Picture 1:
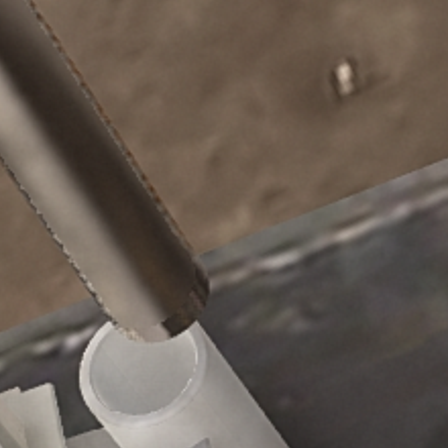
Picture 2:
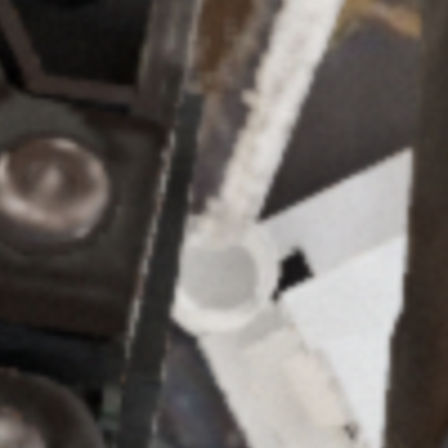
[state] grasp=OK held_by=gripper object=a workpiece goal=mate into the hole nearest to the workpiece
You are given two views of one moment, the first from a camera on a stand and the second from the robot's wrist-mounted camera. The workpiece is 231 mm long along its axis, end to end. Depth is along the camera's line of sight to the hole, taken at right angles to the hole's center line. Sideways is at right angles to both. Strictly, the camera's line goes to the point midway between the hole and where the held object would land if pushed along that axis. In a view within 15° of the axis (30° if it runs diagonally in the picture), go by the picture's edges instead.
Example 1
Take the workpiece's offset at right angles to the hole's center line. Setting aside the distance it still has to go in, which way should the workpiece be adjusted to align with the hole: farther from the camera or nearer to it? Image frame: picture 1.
Farther

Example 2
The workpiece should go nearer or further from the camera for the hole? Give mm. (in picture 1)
Further, 4.8 mm.

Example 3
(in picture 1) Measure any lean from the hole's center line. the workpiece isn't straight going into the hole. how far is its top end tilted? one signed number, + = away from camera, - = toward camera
-2°

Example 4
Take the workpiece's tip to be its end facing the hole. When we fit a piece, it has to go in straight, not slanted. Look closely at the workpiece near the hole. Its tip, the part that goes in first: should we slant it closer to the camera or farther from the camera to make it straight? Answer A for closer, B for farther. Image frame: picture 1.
A

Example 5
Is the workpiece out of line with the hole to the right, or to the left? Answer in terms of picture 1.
right

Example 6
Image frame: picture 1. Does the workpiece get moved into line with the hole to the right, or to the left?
left
